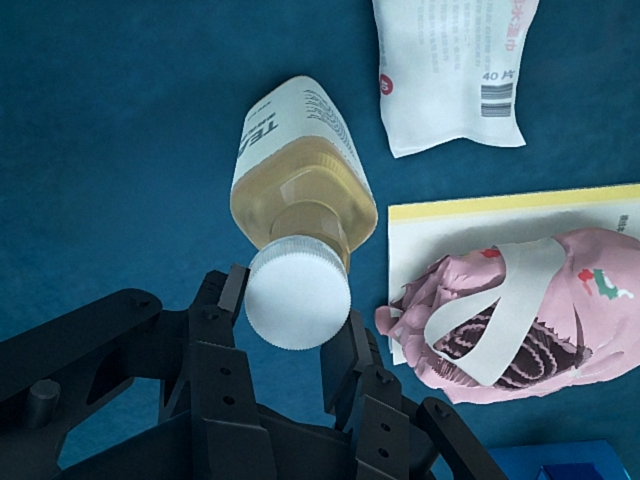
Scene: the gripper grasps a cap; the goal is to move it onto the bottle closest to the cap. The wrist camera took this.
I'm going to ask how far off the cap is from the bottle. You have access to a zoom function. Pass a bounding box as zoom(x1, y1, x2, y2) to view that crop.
zoom(180, 180, 380, 380)
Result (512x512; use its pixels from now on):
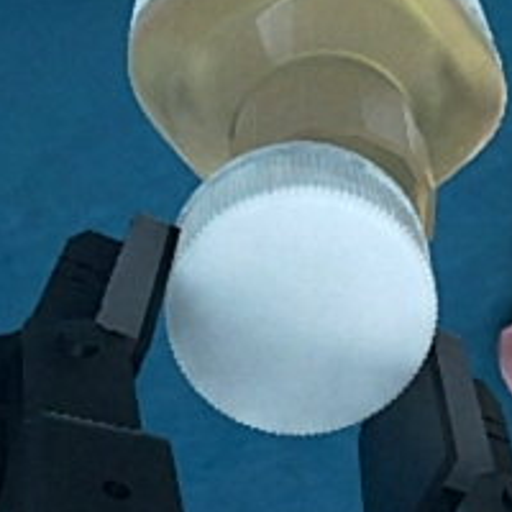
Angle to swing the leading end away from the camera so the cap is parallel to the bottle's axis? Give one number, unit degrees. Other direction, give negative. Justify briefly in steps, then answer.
If it were straight, the cap would be seen about 36° from end-on
It's seen about 21° from end-on
Its rear end leans 36 - 21 = 15° towards the camera, so its leading end points away from the camera
Final answer: -15
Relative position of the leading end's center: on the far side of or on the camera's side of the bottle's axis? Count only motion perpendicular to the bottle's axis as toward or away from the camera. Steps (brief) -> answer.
Leading end at (299, 266), bottle at (332, 217)
Gap along the axis ≈ 10.7 mm
Pushed straight on, it lands at (297, 224)
Its miss has a component of 5.5 px away from the camera
Scale that way ≈ 5.4 px/mm
Offset = 5.5 / 5.4 = 1.0 mm
Final answer: far side
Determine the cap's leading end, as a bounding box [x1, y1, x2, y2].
[169, 141, 428, 383]
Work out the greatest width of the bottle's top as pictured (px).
210 px
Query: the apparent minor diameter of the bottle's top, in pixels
172 px
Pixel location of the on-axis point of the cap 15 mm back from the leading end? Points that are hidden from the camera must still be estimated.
(301, 306)
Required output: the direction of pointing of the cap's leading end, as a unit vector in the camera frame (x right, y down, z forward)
[-0.06, -0.28, 0.96]
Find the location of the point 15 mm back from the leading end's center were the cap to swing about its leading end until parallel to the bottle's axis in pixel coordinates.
(301, 332)
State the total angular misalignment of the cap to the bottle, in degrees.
15°
